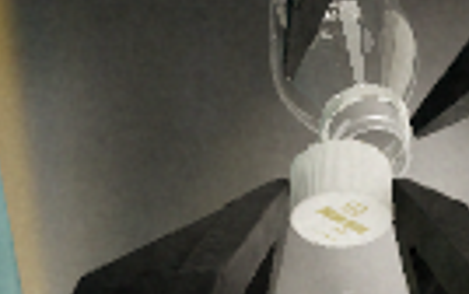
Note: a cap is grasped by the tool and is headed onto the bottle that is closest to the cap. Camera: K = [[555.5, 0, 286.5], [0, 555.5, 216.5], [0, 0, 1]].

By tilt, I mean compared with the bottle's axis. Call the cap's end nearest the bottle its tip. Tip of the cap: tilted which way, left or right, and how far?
9° to the right
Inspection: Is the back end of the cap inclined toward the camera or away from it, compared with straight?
The back end is inclined 18° away from the camera.
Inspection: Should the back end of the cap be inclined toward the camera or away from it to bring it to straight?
The back end should be inclined 18° toward the camera.
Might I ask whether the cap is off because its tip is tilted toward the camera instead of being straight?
Yes
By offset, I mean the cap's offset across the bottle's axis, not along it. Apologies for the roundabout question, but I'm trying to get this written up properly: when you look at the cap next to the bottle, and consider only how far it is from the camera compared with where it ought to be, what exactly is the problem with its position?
It's too close to the camera
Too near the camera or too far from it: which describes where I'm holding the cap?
Too near the camera.
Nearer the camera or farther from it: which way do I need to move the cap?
Farther from it.
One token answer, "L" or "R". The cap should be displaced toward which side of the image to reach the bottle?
R
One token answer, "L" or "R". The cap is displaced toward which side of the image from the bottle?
L
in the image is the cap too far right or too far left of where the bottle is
too far left
